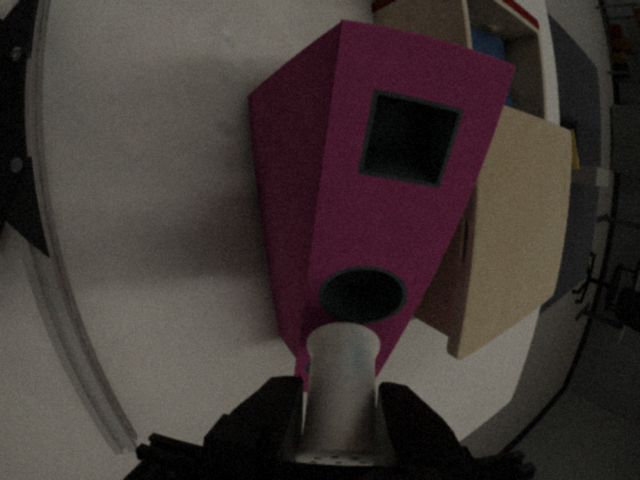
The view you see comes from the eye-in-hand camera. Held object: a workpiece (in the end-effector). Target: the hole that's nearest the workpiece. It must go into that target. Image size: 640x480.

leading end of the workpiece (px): (343, 343)
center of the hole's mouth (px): (362, 298)
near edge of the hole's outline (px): (364, 269)
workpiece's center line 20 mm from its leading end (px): (341, 387)
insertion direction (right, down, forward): [0.08, -0.63, 0.77]
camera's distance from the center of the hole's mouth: 12.0 cm
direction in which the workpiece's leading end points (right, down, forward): [0.08, -0.58, 0.81]
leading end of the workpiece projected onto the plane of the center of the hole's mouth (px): (344, 325)
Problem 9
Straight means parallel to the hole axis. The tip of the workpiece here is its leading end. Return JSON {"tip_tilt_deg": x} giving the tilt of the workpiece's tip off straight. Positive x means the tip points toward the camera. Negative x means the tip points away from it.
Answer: {"tip_tilt_deg": -3}
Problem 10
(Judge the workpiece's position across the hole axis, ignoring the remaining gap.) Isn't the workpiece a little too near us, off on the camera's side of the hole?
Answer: No
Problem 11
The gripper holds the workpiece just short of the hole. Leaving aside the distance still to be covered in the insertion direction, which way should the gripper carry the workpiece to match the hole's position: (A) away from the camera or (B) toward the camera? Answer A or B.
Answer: B
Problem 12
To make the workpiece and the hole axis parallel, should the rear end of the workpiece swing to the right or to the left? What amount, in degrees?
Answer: 1 degree left
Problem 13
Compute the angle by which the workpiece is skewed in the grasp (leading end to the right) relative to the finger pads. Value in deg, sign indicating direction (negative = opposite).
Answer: 0
